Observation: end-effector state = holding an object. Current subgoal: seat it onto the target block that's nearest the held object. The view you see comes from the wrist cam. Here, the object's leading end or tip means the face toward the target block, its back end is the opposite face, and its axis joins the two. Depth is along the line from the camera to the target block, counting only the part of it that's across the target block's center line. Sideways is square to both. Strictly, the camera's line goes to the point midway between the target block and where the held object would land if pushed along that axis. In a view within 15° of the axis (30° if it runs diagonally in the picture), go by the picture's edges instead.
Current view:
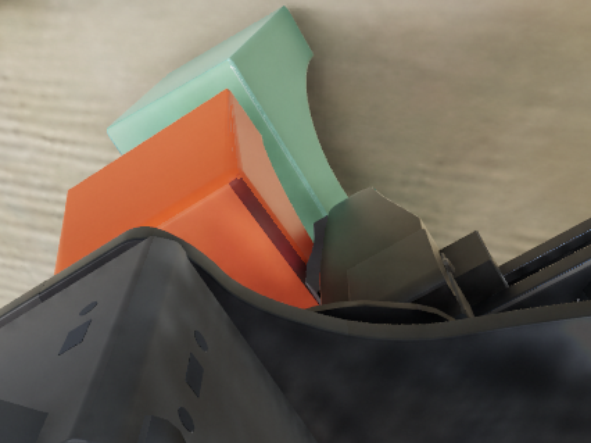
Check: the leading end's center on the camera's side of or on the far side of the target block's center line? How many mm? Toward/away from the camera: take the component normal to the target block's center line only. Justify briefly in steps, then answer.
Leading end at (246, 269), target block at (253, 235)
Gap along the axis ≈ 12.1 mm
Pushed straight on, it lands at (270, 234)
Its miss has a component of 10.2 px towards the camera
Scale that way ≈ 4.4 px/mm
Offset = 10.2 / 4.4 = 2.3 mm
So: 2.3 mm to the camera's side
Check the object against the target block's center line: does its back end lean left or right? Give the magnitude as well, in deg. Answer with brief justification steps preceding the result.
Leading end at (246, 269)
10 mm back along its center line: (251, 303)
If it were straight, that would be at (225, 302)
The difference has a component of 22.4 px right
At about 6.11 px/mm, that's 22.4 / 6.11 = 3.7 mm
Its back end leans asin(3.7 / 10) = 22° that way, so its leading end points left
So: 22° right
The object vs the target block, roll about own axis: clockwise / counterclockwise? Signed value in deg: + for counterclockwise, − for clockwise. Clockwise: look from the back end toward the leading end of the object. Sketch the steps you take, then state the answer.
Across its leading end, its midline runs from (173, 312) to (324, 224)
Matched to the target block, that would run from (174, 314) to (323, 222)
So it's rolled about 2° clockwise
So: -2
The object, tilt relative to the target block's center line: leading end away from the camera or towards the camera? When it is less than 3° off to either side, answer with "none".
away
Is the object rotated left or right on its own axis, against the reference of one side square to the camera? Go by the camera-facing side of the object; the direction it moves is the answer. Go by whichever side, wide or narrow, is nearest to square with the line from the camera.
left
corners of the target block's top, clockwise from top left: (101, 130), (229, 56), (404, 340), (271, 379)
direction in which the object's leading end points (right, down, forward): [-0.04, -0.57, 0.82]
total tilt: 25°
